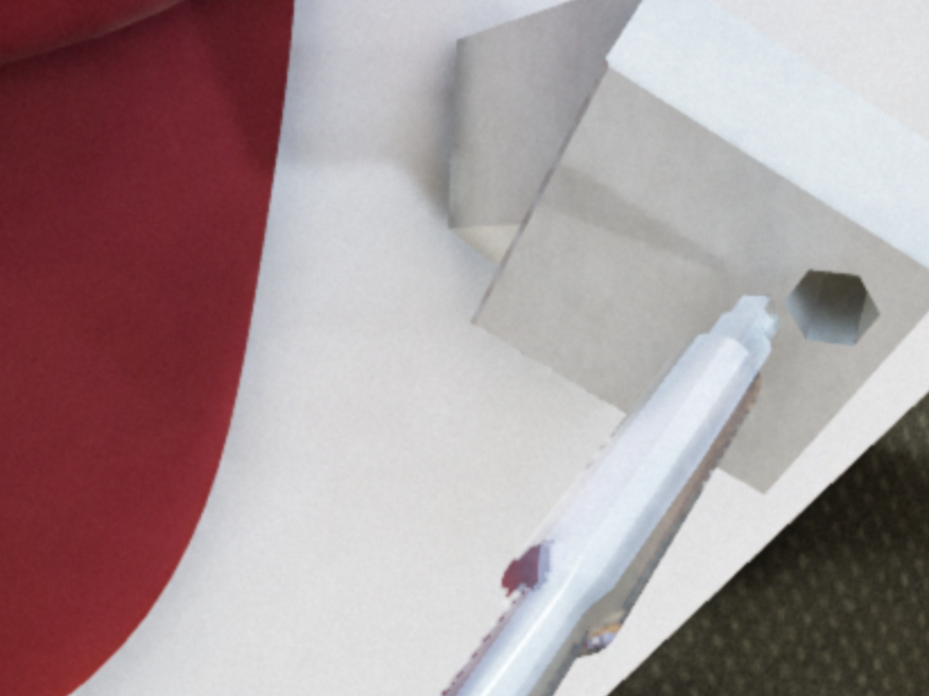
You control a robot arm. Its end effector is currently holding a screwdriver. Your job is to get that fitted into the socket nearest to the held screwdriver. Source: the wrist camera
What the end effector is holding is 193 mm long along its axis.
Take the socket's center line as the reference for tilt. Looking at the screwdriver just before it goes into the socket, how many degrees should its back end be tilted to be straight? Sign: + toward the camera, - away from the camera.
-12°

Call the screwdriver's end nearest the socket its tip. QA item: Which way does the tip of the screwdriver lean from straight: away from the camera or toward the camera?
The tip leans 12° away from the camera.

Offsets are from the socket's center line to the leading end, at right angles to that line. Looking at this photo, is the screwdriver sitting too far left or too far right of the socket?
It's sitting too far left.

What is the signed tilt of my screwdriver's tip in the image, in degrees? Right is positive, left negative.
6°
